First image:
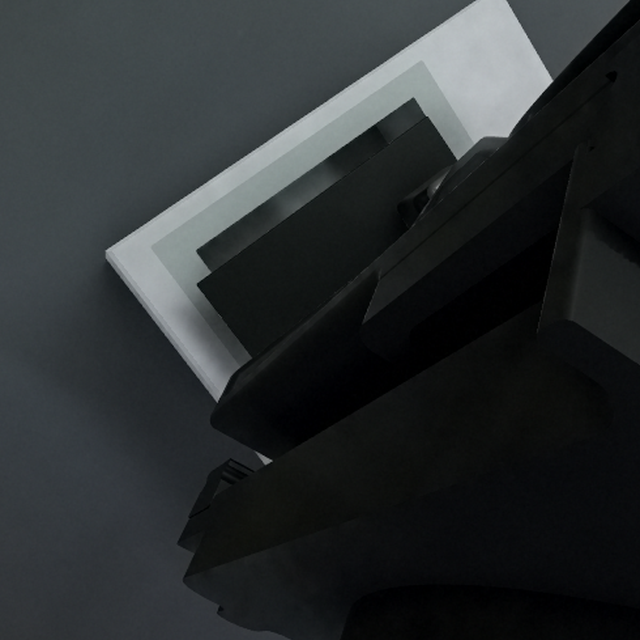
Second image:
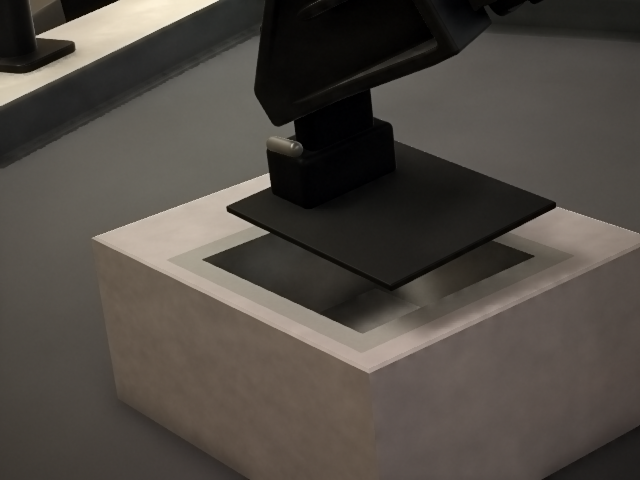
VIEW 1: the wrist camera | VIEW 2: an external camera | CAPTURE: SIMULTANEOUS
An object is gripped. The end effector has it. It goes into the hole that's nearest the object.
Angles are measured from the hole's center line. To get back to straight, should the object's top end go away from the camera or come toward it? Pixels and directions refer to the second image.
Away
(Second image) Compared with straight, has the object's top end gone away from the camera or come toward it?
Toward
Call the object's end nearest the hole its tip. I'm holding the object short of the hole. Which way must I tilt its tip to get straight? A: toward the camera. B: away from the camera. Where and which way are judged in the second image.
A
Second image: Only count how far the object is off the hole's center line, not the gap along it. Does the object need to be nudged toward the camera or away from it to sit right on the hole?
Away from it
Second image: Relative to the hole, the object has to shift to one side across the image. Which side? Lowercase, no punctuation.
left
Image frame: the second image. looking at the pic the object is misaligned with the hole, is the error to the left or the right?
to the right
